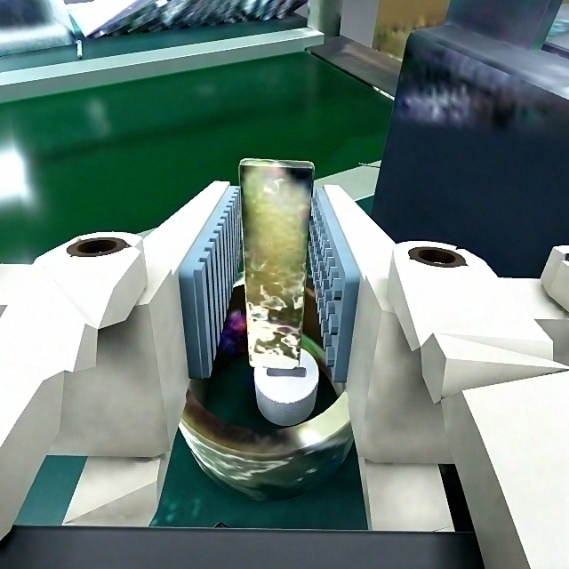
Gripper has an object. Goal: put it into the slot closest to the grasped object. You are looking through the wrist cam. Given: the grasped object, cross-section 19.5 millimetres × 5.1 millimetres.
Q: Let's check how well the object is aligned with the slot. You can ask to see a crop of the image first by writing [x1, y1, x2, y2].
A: [150, 239, 480, 569]
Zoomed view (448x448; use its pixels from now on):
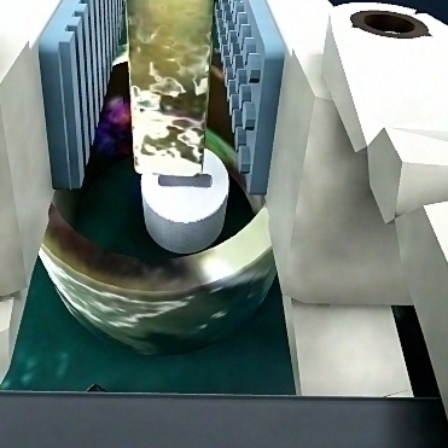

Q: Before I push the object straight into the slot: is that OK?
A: No. Swing the object's tail end 8.0° towards the camera, pivoting on its leading end. Move the object 5.3 mm right and 19.6 mm away from the camera. Then slide it straight in.

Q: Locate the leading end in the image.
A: [168, 170]

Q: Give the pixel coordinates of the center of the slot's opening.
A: [185, 180]

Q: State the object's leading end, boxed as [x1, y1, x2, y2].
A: [134, 162, 202, 179]

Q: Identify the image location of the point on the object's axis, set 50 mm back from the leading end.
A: [170, 29]

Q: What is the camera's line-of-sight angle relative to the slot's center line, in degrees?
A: 29.4°

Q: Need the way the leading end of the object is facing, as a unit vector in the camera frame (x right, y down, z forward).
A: [-0.02, 0.77, 0.64]

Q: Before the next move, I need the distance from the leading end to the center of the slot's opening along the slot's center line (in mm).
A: 40.2 mm

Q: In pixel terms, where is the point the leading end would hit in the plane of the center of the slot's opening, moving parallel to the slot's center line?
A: [170, 231]
